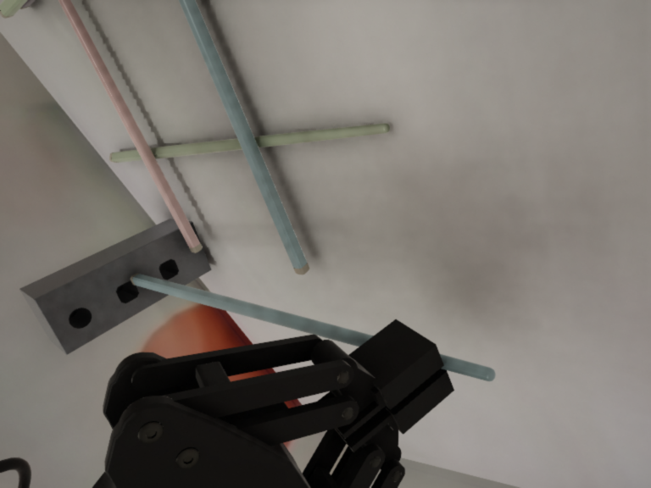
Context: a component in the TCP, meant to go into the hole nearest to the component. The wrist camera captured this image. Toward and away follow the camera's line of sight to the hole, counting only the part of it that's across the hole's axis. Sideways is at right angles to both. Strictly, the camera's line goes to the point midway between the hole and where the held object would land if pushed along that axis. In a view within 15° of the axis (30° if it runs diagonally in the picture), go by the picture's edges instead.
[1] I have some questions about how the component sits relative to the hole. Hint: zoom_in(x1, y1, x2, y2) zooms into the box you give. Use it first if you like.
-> zoom_in(90, 240, 190, 340)
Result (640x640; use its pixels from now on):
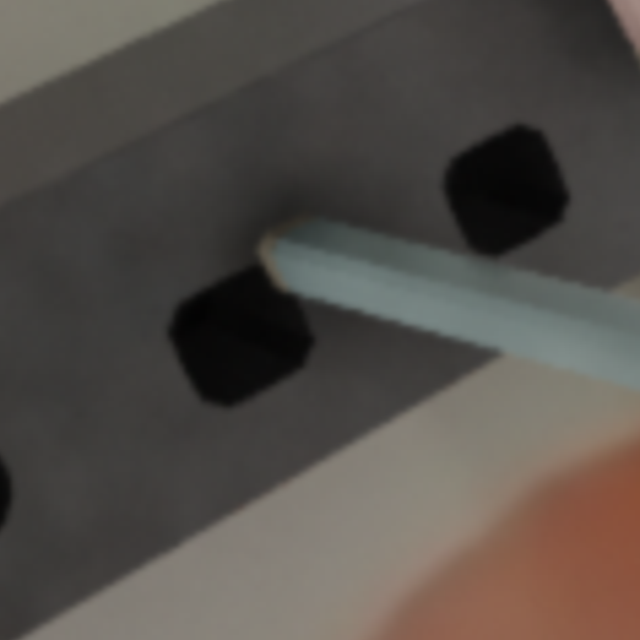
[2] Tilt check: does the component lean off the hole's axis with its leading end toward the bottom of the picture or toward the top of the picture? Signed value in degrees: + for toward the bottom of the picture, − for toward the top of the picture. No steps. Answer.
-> 2
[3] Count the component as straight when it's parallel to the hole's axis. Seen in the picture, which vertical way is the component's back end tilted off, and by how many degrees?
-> Up, 2°
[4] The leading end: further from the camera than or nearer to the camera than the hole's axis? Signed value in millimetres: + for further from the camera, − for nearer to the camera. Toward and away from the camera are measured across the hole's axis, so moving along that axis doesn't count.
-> 1
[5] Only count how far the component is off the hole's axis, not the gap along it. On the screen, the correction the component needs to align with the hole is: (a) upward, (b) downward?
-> (b) downward
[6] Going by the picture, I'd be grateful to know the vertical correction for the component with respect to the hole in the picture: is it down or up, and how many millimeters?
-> Down, 10 mm
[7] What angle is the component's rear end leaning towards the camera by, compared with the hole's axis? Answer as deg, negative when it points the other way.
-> 4
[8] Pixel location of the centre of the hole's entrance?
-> (242, 336)
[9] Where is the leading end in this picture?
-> (294, 252)
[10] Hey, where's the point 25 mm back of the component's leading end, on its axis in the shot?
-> (392, 278)
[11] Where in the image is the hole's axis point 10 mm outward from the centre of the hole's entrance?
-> (283, 353)
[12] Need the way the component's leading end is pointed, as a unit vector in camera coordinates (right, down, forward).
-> [-0.69, -0.04, 0.72]
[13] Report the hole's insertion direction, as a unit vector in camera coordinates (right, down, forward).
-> [-0.72, -0.10, 0.69]
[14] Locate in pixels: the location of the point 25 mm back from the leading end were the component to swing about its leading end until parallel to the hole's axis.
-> (404, 292)
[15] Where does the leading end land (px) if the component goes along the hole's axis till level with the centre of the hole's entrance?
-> (290, 250)
